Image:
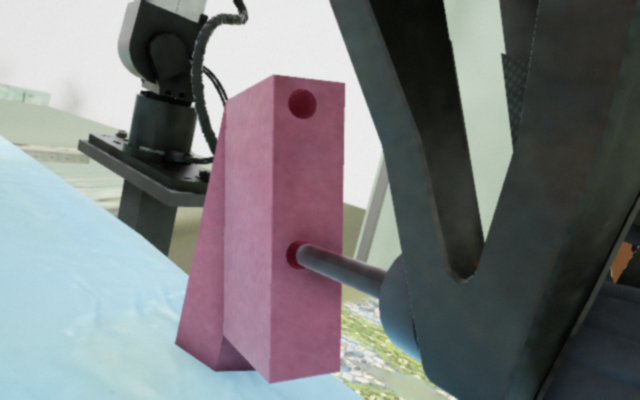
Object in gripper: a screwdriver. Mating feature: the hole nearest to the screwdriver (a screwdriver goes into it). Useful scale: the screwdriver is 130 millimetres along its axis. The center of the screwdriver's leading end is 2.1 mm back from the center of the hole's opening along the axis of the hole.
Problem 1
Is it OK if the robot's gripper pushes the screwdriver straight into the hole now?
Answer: Yes. It's lined up and straight, so guide it straight in.
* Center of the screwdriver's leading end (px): [304, 254]
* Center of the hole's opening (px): [300, 254]
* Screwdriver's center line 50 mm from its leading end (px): [405, 295]
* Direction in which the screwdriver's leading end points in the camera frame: [-0.41, -0.06, 0.91]
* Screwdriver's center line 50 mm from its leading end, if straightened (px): [411, 288]
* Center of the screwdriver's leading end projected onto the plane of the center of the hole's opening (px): [301, 253]
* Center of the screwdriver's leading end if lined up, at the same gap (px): [303, 255]
